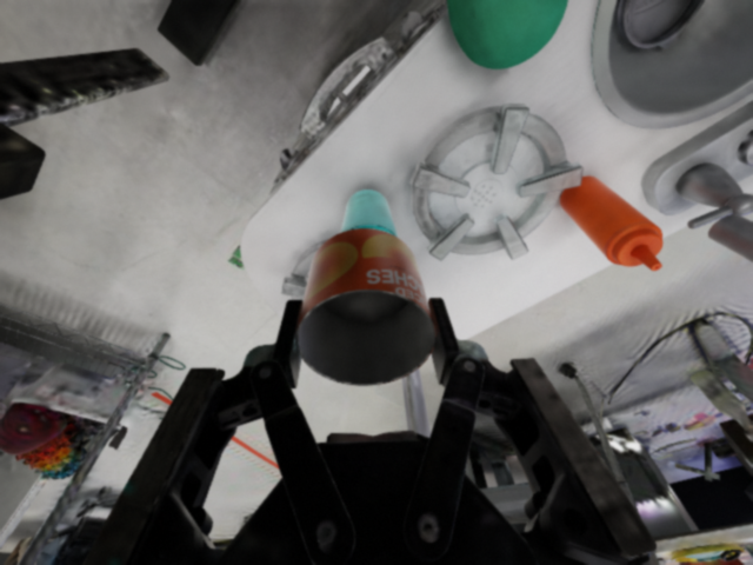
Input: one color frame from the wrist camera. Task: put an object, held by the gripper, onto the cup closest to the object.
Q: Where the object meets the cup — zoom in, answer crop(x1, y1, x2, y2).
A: crop(230, 110, 520, 400)
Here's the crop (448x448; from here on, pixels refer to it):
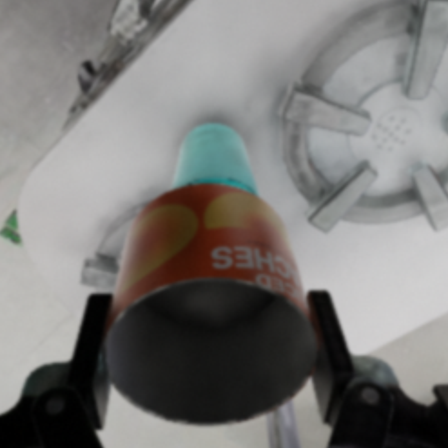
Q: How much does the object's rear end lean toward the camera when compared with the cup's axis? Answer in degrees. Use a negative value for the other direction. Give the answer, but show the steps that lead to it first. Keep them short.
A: Leading end at [208, 255]
50 mm back along its center line: [211, 349]
If it were straight, that would be at [209, 356]
The difference has a component of 6.8 px toward the camera
At about 2.03 px/mm, that's 6.8 / 2.03 = 3.3 mm
Its rear end leans asin(3.3 / 50) = 4° that way, so its leading end points away from the camera
Final answer: 4
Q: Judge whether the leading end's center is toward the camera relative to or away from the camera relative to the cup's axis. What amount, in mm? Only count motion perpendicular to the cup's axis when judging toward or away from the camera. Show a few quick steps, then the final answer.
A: Leading end at [208, 255], cup at [215, 221]
Gap along the axis ≈ 41.0 mm
Pushed straight on, it lands at [207, 198]
Its miss has a component of 23.0 px toward the camera
Scale that way ≈ 1.78 px/mm
Offset = 23.0 / 1.78 = 12.9 mm
Final answer: 12.9 mm toward
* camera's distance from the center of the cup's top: 23.2 cm
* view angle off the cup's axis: 36 degrees
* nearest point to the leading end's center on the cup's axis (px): [217, 279]
